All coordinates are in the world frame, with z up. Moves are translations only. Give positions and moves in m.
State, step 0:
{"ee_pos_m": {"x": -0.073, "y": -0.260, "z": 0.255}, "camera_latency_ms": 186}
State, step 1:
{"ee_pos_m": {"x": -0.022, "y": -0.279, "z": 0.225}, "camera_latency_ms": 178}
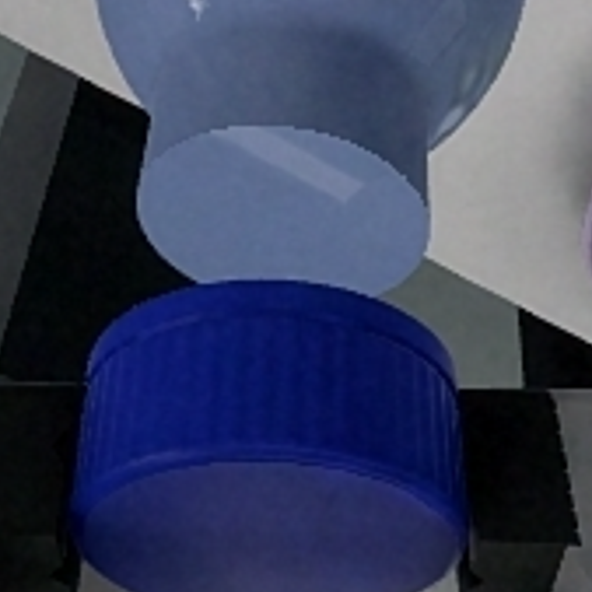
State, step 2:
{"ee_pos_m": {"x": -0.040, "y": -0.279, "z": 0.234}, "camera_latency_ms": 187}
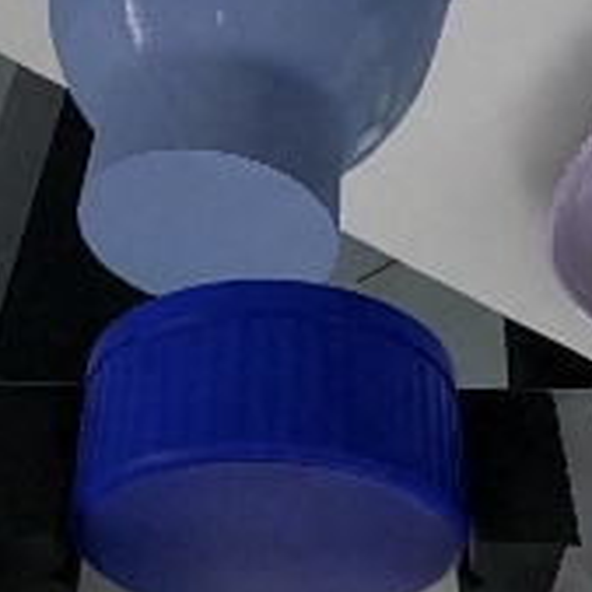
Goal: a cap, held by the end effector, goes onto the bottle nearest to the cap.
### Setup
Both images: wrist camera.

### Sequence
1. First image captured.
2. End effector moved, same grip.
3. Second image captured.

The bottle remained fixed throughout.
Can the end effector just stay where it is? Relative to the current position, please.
{"x": 0.000, "y": 0.000, "z": 0.000}
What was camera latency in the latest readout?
187 ms
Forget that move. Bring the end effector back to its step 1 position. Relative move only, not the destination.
{"x": 0.018, "y": 0.000, "z": -0.009}
